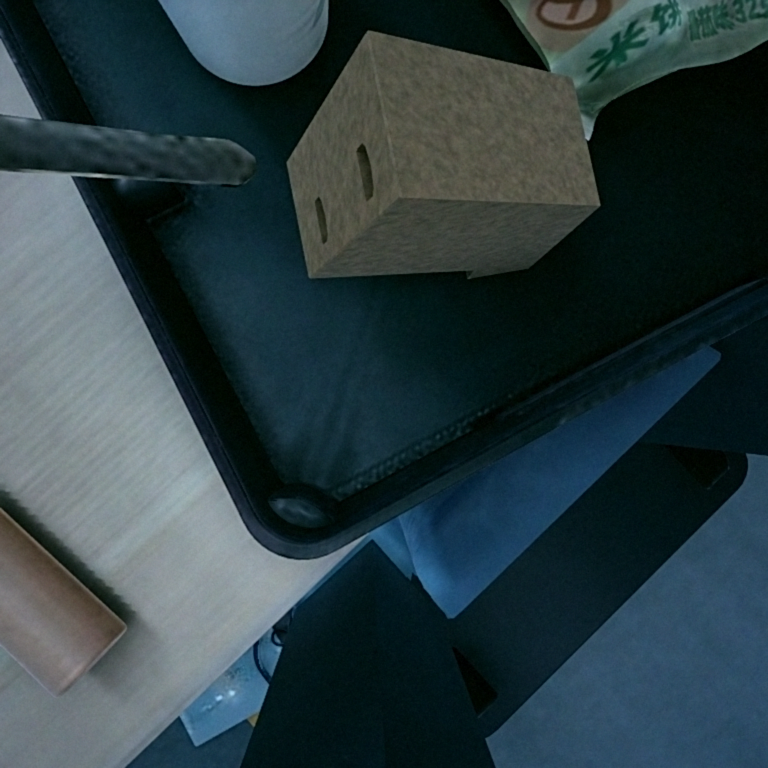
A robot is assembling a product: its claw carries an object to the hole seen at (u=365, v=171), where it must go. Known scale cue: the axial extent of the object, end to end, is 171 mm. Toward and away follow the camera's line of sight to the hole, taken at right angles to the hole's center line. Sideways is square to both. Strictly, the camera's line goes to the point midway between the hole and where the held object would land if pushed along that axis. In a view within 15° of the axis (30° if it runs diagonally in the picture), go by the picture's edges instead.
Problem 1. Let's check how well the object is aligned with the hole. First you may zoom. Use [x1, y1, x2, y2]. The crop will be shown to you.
[0, 10, 400, 410]
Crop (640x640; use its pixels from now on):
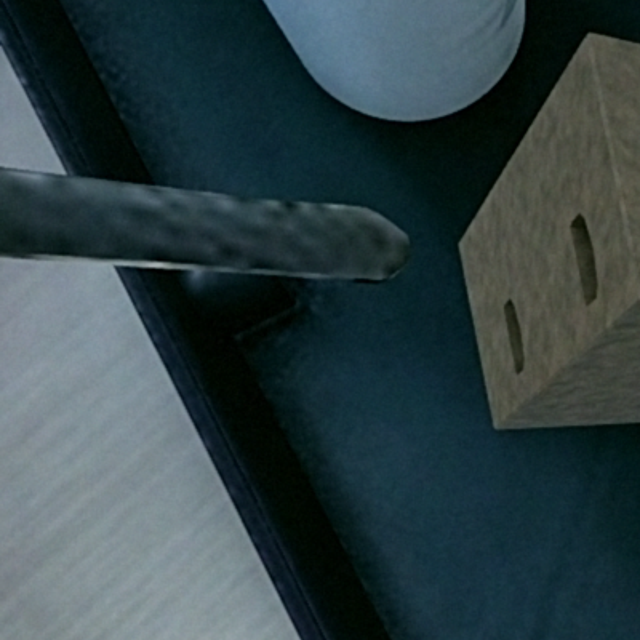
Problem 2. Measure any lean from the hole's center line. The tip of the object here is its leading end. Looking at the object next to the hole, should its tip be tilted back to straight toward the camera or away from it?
Its tip should be tilted back toward the camera.
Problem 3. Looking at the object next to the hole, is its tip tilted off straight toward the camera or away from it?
Its tip is tilted off away from the camera.
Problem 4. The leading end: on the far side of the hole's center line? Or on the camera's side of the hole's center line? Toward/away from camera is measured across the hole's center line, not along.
far side
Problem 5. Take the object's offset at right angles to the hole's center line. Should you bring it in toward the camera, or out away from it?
In toward the camera
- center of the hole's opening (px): [585, 257]
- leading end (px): [407, 247]
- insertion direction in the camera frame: [0.85, -0.15, 0.50]
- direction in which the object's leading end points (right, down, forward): [0.82, -0.15, 0.56]
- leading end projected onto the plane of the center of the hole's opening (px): [551, 257]
